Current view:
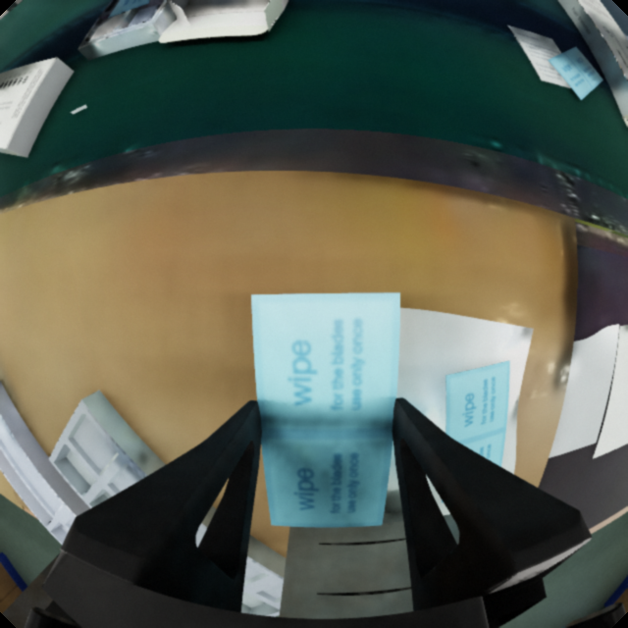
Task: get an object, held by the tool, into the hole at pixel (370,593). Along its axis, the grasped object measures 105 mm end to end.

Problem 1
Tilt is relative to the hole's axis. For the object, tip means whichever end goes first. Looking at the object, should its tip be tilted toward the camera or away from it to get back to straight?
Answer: away

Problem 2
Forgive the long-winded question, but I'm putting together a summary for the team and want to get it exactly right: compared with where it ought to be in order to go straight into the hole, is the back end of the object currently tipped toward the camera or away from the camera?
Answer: Away

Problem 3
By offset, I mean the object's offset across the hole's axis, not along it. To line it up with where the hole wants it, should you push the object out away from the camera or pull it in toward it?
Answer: Pull in

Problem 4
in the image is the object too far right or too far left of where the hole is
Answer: too far left
